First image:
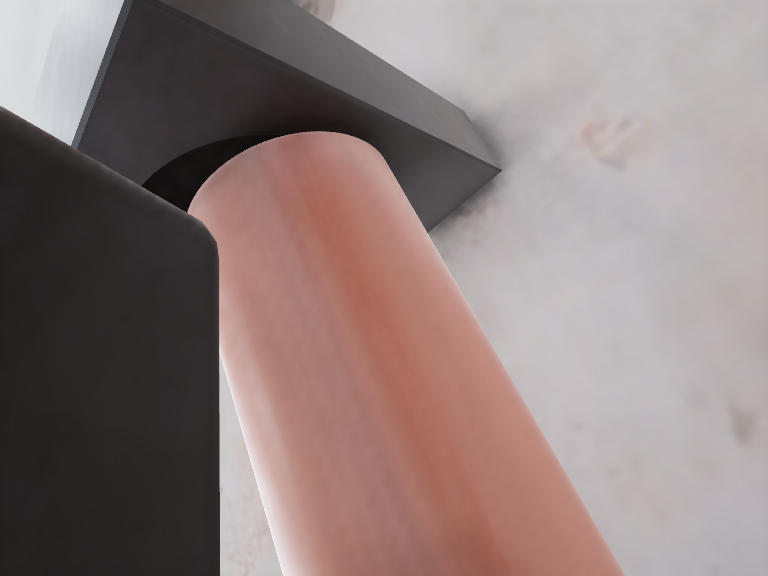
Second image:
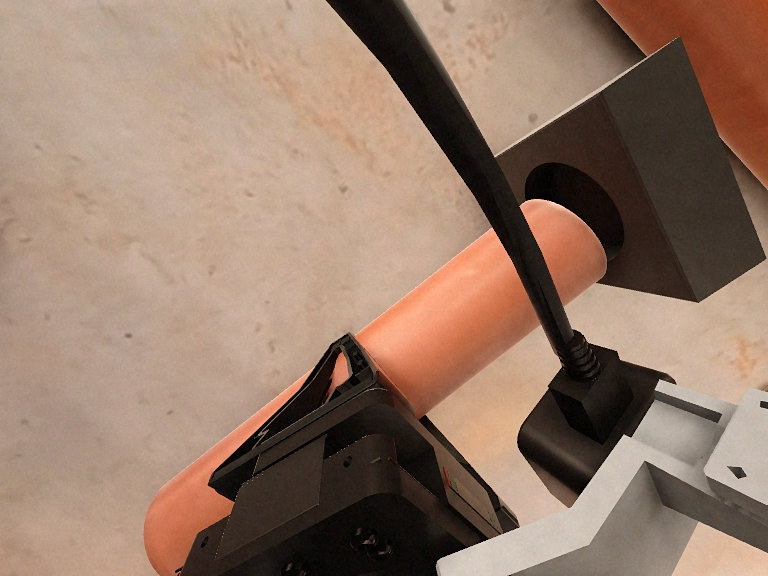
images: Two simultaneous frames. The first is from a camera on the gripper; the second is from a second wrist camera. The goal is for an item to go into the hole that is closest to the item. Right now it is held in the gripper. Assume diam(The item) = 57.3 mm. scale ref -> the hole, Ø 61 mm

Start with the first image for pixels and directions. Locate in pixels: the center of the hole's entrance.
(248, 216)
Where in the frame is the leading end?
(296, 214)
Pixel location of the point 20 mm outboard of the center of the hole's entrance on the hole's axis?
(269, 275)
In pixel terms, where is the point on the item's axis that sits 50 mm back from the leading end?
(365, 377)
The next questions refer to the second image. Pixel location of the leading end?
(557, 241)
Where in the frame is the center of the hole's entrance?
(566, 215)
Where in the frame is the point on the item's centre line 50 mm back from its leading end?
(486, 296)
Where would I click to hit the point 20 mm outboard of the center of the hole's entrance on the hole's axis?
(534, 237)
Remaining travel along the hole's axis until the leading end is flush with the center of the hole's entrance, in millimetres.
7.2 mm
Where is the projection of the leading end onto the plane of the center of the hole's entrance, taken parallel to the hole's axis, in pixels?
(568, 234)
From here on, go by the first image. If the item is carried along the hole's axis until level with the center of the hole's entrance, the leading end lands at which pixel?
(287, 194)
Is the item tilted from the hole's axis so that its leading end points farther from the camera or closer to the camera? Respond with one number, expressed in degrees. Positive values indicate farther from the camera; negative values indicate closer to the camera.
3.9
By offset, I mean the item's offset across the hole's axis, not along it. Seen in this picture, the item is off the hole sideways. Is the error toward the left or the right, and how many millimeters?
Toward the right, 12.5 mm
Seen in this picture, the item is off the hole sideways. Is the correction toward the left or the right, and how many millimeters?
Toward the left, 12.5 mm
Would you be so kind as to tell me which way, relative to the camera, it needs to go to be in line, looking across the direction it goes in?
Away from the camera
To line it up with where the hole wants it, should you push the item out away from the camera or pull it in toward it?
Push out
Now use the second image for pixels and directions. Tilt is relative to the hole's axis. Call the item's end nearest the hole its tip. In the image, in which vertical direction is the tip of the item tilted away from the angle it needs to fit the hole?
Up
